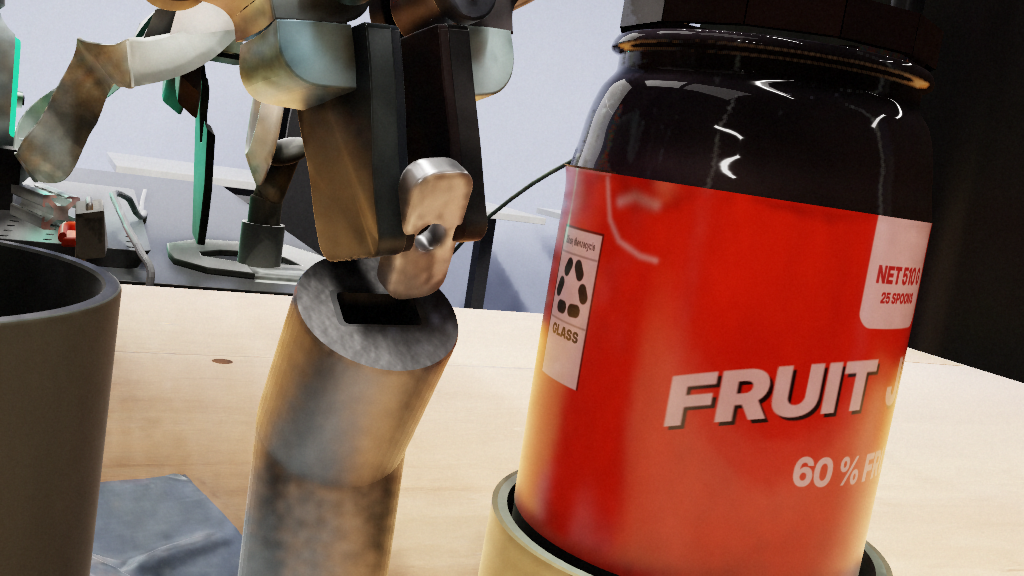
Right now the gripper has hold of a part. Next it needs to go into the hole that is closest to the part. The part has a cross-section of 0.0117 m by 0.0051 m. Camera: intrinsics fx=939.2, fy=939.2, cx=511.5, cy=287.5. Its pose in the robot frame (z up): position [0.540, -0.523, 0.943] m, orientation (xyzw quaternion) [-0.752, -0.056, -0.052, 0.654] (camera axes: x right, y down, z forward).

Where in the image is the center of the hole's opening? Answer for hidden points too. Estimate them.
(379, 308)
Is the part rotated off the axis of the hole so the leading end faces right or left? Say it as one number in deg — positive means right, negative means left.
6
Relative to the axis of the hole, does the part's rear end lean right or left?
left
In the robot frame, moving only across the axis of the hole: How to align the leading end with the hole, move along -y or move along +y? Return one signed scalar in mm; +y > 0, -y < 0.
-4
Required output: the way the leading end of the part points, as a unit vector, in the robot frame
[-0.15, 0.41, -0.90]
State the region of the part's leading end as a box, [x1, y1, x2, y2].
[375, 279, 438, 303]
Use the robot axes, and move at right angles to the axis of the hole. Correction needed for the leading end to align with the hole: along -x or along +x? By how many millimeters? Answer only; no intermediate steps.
3 mm -x
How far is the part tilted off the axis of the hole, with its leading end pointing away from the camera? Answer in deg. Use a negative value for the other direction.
-5
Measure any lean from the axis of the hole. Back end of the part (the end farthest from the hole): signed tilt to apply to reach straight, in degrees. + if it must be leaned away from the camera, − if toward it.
-5°
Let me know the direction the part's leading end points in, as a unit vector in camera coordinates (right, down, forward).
[-0.28, 0.80, 0.53]
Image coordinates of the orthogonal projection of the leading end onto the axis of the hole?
(383, 298)
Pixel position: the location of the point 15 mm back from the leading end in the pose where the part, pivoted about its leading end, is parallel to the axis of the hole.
(433, 225)
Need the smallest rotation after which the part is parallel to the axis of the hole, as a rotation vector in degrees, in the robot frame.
[5, 5, 2]
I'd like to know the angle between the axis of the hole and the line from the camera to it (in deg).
50
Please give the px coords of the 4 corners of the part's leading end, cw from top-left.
(375, 285), (423, 279), (438, 296), (389, 303)
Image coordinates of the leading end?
(407, 291)
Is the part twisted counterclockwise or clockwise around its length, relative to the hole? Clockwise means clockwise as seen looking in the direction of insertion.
counterclockwise
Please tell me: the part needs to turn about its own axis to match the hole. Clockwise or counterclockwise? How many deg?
12° clockwise
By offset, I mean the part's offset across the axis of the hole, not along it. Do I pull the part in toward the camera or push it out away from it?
Pull it in toward the camera, 4 mm.
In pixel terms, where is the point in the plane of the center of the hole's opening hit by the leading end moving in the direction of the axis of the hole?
(403, 300)
